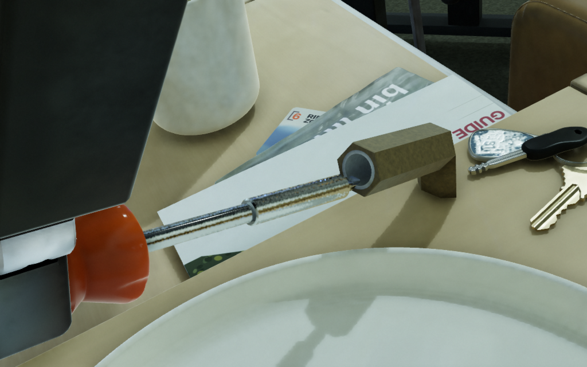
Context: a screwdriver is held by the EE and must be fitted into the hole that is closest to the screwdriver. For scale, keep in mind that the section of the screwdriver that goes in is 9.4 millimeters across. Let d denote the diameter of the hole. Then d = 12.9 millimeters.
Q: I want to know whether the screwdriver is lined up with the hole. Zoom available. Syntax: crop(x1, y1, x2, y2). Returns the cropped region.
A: crop(300, 120, 400, 220)
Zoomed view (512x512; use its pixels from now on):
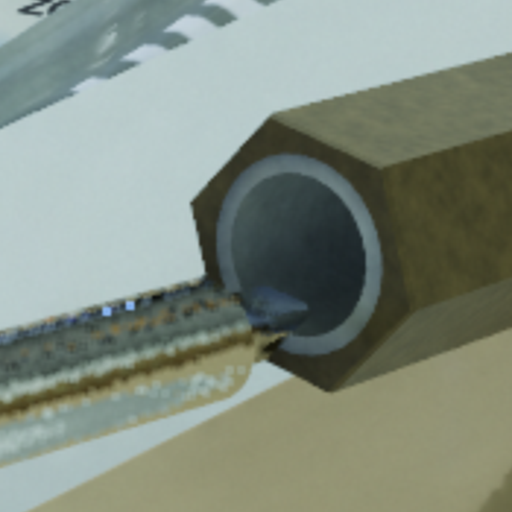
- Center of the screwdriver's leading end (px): (306, 311)
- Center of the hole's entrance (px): (297, 255)
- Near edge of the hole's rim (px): (361, 234)
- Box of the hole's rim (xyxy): [230, 173, 366, 336]
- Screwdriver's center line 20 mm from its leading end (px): (130, 361)
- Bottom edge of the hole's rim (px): (323, 334)
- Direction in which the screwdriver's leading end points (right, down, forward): [0.72, -0.19, 0.67]
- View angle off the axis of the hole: 38°
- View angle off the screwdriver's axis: 42°
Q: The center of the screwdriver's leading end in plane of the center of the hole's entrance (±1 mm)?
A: Yes
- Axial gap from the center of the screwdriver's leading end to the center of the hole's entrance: 0.3 mm
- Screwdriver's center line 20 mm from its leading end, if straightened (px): (143, 365)
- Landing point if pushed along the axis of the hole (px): (308, 310)
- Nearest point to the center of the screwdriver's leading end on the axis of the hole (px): (295, 255)
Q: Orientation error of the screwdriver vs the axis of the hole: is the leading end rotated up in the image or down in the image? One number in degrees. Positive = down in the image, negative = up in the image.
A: 2
